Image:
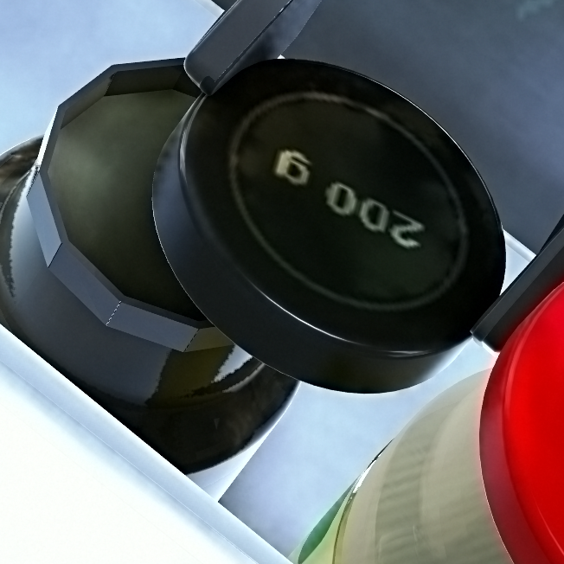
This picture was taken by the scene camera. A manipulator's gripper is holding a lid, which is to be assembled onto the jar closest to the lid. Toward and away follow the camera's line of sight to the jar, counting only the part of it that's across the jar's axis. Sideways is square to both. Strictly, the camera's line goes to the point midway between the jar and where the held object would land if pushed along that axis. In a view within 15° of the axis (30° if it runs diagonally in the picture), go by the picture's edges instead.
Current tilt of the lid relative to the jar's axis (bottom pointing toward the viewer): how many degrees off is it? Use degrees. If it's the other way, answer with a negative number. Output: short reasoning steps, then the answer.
Bottom at (317, 241)
10 mm back along its center line: (344, 206)
If it were straight, that would be at (338, 211)
The difference has a component of 8.4 px away from the viewer
At about 5.05 px/mm, that's 8.4 / 5.05 = 1.7 mm
Its rear end leans asin(1.7 / 10) = 10° that way, so its bottom points toward the viewer
Answer: 10
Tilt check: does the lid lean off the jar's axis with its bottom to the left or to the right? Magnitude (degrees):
left, 2°
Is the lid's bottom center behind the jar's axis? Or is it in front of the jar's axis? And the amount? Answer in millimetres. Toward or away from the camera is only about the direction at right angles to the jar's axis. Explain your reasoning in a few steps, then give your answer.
Bottom at (317, 241), jar at (192, 189)
Gap along the axis ≈ 15.1 mm
Pushed straight on, it lands at (287, 283)
Its miss has a component of 27.4 px toward the viewer
Scale that way ≈ 4.92 px/mm
Offset = 27.4 / 4.92 = 5.6 mm
Answer: in front, 5.6 mm
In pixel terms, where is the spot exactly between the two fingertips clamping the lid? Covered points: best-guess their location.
(321, 231)
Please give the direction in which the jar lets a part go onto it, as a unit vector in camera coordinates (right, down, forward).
[-0.35, 0.48, 0.81]
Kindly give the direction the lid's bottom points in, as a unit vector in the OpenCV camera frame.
[-0.45, 0.56, 0.69]
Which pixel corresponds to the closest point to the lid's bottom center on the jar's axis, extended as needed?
(219, 144)
